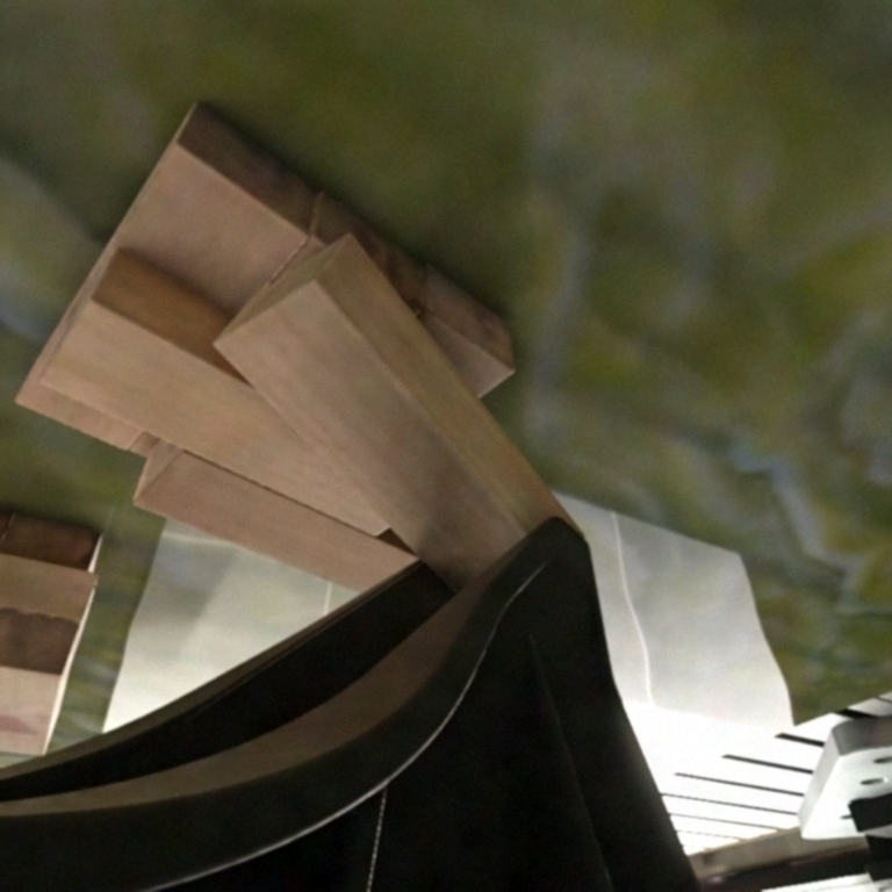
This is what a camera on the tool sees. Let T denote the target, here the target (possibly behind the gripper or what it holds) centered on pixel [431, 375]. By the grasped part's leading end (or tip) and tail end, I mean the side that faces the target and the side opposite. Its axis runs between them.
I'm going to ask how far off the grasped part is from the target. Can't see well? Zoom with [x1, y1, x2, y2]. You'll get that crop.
[120, 150, 630, 660]
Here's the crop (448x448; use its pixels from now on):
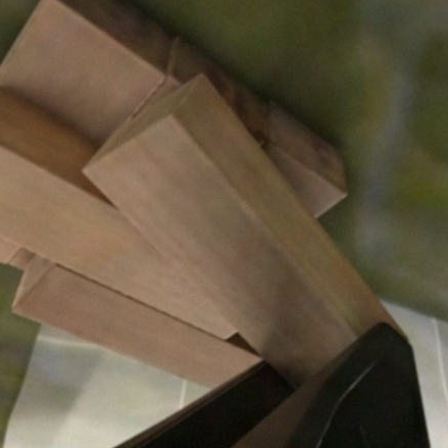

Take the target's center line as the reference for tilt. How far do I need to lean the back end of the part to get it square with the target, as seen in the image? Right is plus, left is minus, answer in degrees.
15°

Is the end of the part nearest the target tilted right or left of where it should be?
right

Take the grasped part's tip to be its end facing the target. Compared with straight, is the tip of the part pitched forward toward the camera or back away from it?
The tip is pitched back away from the camera.

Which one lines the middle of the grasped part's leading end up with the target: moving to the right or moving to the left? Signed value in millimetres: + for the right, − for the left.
-0.2

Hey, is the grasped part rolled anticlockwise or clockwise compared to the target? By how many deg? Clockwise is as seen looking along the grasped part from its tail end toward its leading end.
10 degrees clockwise

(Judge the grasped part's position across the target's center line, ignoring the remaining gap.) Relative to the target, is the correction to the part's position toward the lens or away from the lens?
Away from the lens

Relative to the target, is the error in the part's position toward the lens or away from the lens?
Toward the lens

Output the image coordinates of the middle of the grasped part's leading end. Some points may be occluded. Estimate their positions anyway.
(275, 241)

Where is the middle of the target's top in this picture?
(274, 198)

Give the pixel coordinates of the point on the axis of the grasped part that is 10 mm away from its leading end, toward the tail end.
(262, 274)

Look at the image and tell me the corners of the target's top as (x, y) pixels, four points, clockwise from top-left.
(198, 201), (270, 137), (349, 195), (277, 248)

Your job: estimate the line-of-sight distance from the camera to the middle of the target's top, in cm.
14.1 cm

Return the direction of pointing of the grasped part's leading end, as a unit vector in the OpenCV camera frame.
[0.25, -0.67, 0.70]

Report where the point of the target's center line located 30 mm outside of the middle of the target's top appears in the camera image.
(274, 302)

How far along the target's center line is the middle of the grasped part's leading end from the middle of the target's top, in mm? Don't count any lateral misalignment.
15.7 mm
